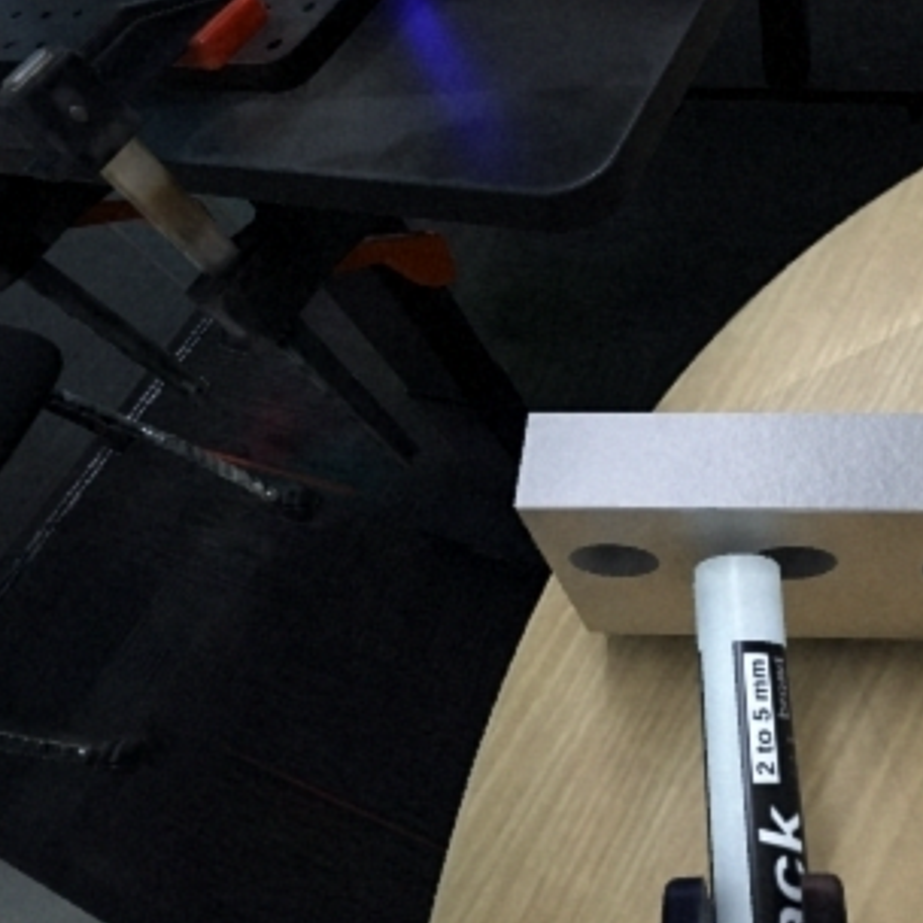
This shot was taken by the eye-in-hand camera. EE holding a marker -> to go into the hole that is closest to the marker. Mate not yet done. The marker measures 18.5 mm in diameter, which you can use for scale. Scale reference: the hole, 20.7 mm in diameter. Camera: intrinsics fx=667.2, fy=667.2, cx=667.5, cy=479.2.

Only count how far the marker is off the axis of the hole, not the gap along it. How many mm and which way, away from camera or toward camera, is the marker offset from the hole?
7.1 mm toward the camera.

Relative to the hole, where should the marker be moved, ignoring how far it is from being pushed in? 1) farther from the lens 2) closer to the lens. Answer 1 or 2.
1

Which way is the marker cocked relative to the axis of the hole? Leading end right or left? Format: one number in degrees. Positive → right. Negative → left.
-3.2

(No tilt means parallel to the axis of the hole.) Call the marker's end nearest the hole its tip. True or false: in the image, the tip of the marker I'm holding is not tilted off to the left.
False

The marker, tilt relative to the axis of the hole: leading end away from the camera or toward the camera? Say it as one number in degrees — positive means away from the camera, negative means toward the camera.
+0.6
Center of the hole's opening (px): (790, 563)
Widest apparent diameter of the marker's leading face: 86 px
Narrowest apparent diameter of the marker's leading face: 31 px
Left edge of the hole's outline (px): (743, 564)
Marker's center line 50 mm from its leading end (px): (755, 831)
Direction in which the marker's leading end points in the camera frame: [-0.02, -0.87, 0.48]
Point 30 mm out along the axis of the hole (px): (797, 702)
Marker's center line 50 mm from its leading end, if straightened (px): (739, 831)
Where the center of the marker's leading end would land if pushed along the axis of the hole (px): (735, 553)
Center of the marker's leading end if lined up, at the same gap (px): (790, 579)
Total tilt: 3.3 degrees
